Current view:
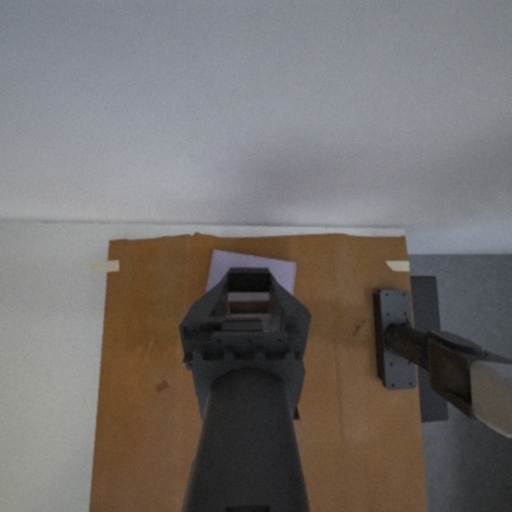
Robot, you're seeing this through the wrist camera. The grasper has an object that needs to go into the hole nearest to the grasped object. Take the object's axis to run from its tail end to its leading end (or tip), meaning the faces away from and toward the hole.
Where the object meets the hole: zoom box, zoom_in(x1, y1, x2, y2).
zoom_in(200, 240, 300, 340)
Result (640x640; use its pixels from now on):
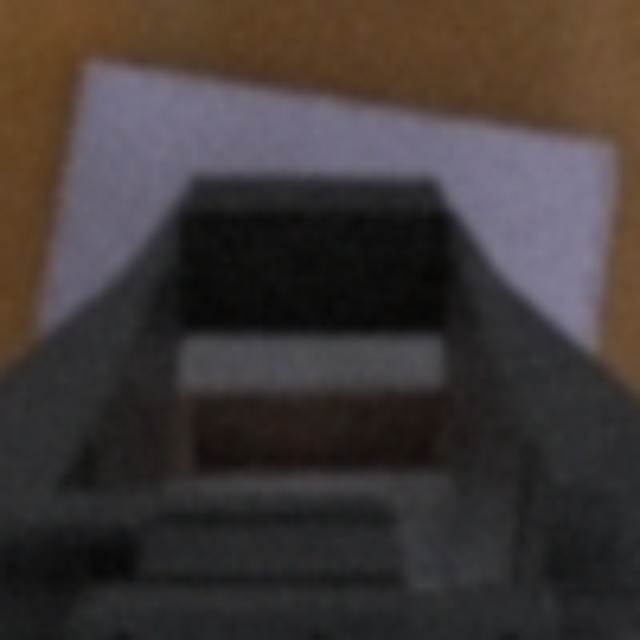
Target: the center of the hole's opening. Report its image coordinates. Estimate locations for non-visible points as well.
(319, 429)
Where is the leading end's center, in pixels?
(313, 313)
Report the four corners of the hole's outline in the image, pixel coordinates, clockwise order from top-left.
(190, 396), (441, 392), (460, 464), (180, 471)
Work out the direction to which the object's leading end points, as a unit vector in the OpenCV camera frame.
[-0.03, 0.95, 0.30]
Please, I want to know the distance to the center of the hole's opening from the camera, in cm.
20.3 cm
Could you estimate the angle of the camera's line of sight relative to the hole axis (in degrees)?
52
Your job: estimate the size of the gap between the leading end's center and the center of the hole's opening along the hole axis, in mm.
22.9
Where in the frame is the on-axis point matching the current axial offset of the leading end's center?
(322, 329)
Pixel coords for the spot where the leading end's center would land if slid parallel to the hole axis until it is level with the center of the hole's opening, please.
(310, 410)
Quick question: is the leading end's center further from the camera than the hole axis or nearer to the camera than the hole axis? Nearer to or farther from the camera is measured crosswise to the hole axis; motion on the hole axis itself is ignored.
further
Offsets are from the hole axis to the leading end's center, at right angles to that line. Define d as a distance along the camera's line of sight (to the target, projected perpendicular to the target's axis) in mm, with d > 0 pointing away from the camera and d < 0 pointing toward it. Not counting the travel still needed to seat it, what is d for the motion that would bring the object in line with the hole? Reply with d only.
-5.6
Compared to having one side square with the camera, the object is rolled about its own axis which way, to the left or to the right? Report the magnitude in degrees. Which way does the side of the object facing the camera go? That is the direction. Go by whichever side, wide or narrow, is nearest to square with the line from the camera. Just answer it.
1° right
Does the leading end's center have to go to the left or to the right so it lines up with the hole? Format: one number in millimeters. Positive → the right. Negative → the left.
1.9
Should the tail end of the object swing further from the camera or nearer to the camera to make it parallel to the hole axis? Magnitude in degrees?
2° nearer
